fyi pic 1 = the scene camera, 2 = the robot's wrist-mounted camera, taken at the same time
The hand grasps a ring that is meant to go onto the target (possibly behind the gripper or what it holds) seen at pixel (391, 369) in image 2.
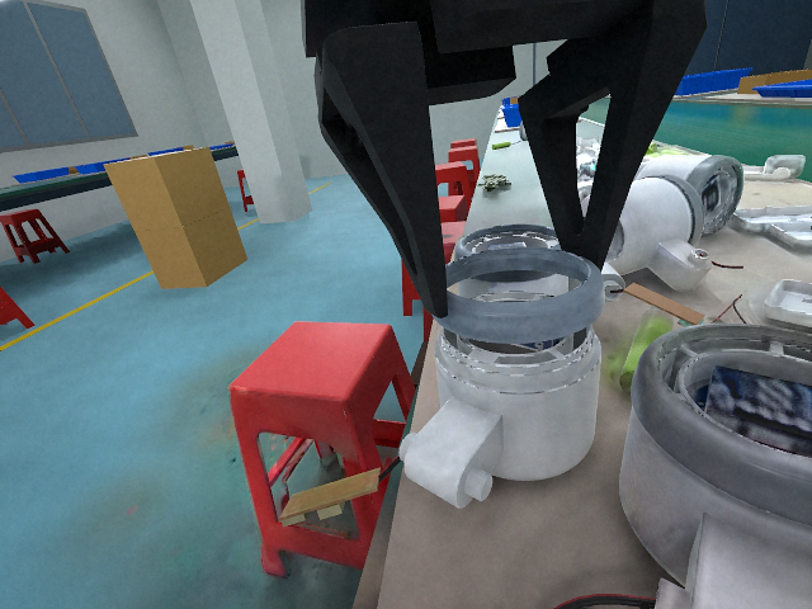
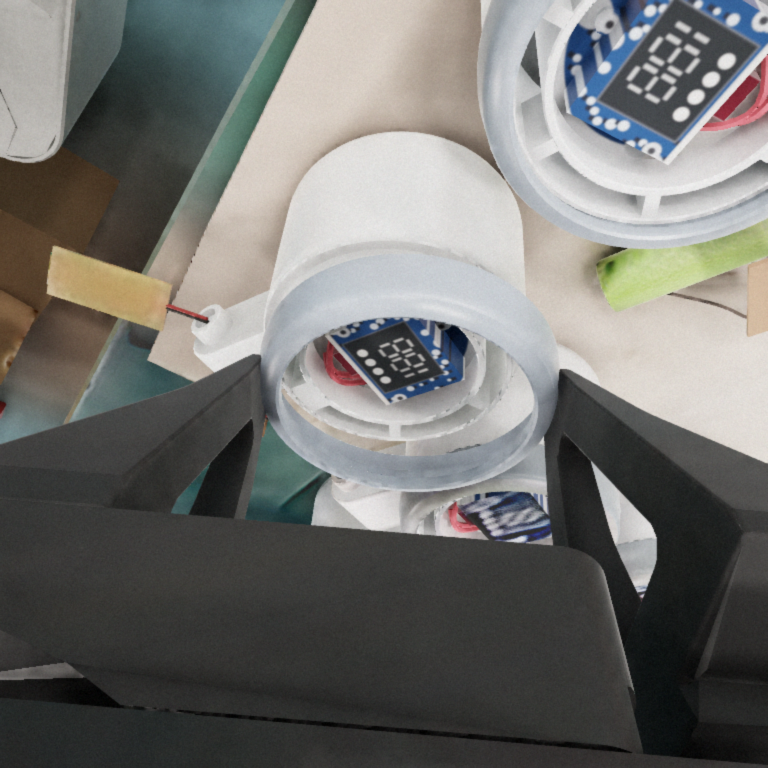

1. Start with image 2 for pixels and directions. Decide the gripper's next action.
Shift the ring 4 mm left and 6 mm away from the camera. Then slide it straight on.
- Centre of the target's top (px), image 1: (512, 322)
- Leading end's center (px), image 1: (512, 299)
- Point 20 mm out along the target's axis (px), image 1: (511, 270)
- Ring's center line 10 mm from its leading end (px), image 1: (511, 274)
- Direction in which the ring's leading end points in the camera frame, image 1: [0.15, 0.89, 0.43]
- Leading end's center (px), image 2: (408, 370)
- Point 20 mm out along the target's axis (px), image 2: (384, 444)
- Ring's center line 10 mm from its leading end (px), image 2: (405, 407)
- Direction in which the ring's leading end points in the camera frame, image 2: [0.07, -0.73, 0.67]
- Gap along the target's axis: 5 mm
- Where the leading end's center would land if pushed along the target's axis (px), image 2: (410, 351)
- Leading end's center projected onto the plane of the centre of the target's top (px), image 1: (512, 312)
